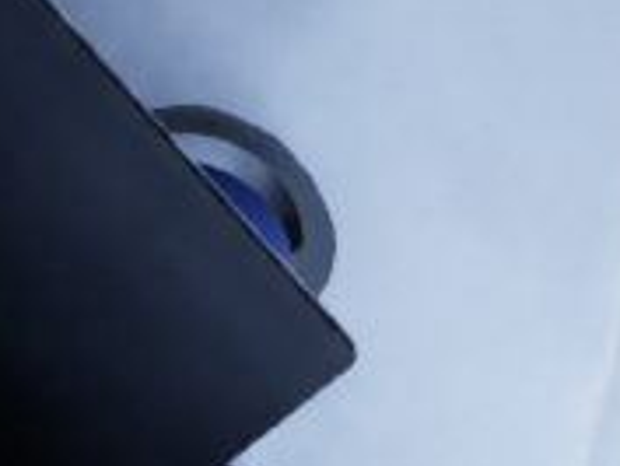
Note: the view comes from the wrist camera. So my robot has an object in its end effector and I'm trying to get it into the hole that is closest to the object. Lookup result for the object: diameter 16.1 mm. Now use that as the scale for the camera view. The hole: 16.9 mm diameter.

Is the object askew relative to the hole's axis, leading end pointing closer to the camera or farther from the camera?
closer
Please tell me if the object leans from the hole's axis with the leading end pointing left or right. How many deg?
2° right
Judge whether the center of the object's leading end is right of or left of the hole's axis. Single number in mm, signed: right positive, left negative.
0.3
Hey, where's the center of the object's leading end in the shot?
[191, 249]
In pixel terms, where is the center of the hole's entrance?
[194, 232]
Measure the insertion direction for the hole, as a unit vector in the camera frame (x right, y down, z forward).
[0.20, -0.51, 0.84]
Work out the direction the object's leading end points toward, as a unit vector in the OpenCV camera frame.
[0.25, -0.53, 0.81]
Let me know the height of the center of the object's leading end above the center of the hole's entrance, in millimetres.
3.2
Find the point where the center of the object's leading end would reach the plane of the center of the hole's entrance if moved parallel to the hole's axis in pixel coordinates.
[199, 228]
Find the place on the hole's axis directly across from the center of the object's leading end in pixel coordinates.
[185, 253]
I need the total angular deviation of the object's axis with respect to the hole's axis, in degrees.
4
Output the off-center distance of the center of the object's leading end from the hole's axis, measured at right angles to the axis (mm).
0.6
